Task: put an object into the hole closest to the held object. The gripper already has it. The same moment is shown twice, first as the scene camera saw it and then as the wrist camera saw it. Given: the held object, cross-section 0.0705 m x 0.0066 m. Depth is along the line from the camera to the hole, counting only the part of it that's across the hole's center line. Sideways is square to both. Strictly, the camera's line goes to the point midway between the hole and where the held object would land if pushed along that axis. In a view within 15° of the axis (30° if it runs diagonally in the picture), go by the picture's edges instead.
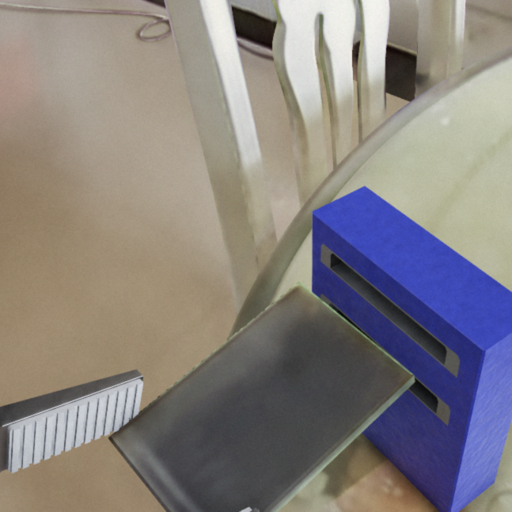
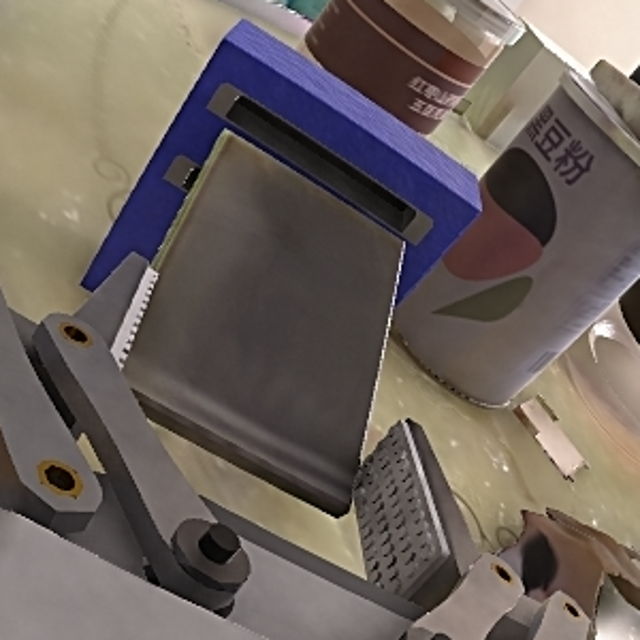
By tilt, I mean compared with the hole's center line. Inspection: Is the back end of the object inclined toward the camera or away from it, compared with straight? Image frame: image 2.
The back end is inclined 13° away from the camera.
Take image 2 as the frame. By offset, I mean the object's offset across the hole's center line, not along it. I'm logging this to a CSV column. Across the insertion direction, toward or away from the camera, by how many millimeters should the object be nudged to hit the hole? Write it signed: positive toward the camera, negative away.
2.4
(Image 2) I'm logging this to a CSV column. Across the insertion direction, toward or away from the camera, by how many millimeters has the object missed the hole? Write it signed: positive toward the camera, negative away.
-2.4
